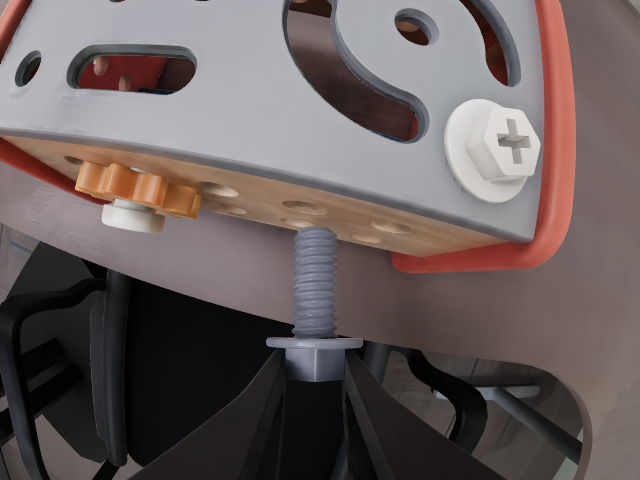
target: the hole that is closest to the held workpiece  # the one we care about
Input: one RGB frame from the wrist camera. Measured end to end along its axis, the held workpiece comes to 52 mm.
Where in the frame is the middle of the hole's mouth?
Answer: (305, 207)
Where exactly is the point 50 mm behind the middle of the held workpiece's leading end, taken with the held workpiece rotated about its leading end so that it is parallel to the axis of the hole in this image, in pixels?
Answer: (290, 364)
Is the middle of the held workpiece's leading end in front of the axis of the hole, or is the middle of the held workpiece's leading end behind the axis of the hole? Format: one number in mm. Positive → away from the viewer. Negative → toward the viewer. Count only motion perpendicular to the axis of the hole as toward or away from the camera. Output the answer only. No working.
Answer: -2.1
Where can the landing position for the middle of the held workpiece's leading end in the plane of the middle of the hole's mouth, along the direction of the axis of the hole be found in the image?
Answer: (321, 209)
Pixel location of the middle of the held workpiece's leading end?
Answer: (316, 231)
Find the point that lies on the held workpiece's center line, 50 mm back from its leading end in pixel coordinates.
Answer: (315, 371)
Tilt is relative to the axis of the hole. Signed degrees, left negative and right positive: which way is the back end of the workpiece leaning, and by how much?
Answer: +10°
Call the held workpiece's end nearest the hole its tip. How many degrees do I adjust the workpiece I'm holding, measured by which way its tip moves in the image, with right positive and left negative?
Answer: 10°
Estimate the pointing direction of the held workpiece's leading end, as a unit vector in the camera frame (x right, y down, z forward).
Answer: [0.01, -0.95, 0.30]
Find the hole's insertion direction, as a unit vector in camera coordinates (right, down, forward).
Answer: [0.19, -0.97, 0.15]
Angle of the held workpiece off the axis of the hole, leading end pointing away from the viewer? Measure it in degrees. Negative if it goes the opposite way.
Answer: 10
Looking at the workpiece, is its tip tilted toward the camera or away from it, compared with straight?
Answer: away
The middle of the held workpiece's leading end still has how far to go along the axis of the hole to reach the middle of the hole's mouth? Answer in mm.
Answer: 8.5 mm
